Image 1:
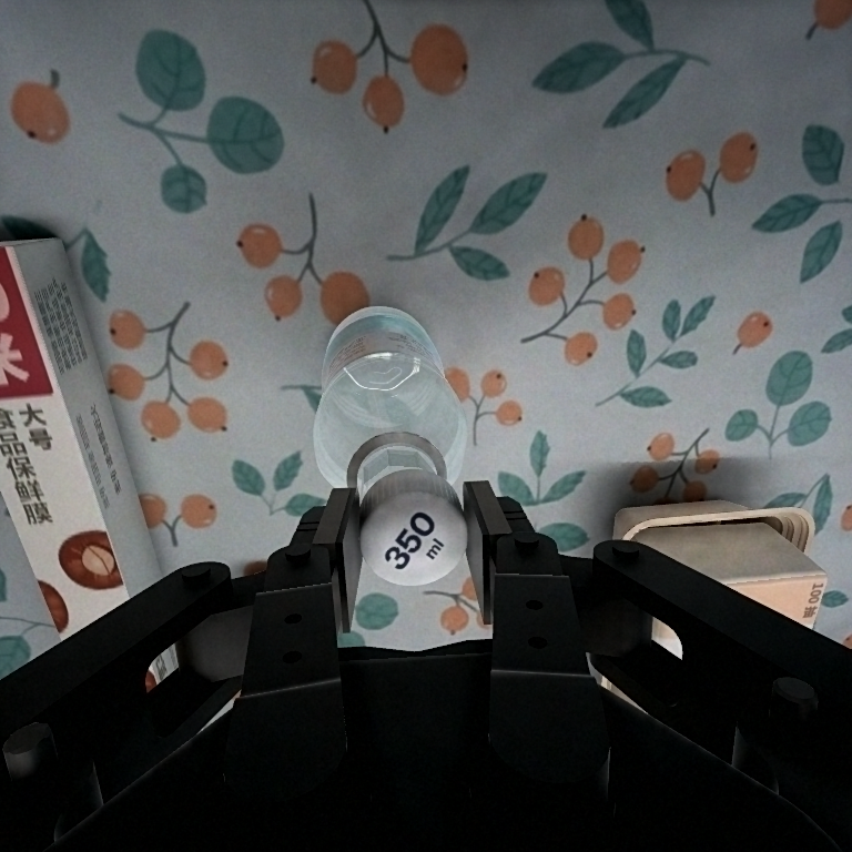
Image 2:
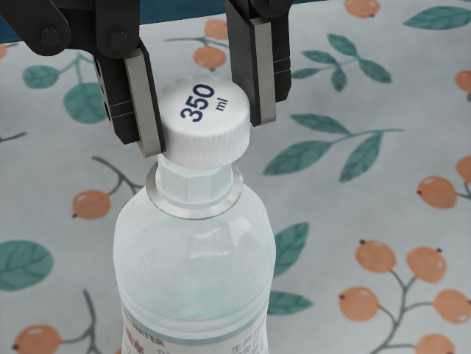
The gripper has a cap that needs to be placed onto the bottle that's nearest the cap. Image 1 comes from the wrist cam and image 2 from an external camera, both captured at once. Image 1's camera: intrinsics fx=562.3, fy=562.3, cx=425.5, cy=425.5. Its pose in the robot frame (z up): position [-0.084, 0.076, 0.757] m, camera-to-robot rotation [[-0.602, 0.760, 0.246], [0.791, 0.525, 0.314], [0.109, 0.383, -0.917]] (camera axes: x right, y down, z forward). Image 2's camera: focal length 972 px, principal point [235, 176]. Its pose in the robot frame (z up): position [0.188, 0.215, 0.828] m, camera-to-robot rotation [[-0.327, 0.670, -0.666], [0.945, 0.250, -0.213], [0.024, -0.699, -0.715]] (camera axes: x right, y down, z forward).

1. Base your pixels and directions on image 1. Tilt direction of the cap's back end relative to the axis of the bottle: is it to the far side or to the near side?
Near side
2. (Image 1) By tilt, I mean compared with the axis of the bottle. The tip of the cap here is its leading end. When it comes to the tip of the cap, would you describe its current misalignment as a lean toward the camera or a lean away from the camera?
Away
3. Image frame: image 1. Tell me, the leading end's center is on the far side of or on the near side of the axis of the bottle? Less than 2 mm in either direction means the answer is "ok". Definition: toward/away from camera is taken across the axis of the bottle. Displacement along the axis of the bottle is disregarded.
ok
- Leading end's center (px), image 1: [410, 514]
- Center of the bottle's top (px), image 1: [400, 500]
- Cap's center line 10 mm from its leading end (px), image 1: [413, 533]
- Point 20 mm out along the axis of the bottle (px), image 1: [405, 538]
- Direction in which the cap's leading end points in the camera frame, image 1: [-0.11, -0.35, 0.93]
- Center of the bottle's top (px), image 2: [194, 151]
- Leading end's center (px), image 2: [202, 138]
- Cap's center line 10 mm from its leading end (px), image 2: [202, 113]
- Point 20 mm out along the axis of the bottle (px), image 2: [193, 104]
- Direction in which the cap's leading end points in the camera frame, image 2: [-0.01, 0.72, 0.69]
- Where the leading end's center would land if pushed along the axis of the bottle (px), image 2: [202, 152]
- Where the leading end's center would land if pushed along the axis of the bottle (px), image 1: [408, 503]
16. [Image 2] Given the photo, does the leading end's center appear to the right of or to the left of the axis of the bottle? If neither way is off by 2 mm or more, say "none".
Right
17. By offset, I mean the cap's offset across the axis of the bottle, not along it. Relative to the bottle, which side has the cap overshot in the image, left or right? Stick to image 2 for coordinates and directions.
Right
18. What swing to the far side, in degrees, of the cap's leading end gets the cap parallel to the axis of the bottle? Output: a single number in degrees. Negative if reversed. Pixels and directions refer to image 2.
2
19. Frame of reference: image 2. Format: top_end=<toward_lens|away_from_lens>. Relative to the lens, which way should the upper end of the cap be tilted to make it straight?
top_end=toward_lens
